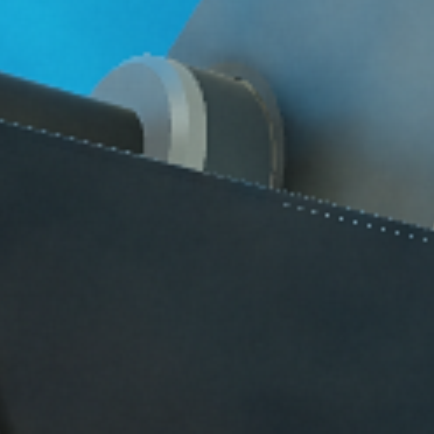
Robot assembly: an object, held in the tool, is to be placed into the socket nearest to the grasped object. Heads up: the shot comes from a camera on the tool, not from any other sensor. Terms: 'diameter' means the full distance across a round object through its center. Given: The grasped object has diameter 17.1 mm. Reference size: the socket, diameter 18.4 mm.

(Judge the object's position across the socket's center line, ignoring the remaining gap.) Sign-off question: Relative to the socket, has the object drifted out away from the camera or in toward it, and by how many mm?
In toward the camera, 3.4 mm
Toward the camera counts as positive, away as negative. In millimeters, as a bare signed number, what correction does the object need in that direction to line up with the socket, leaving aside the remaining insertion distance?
-3.4
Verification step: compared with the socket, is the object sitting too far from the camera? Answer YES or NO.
NO
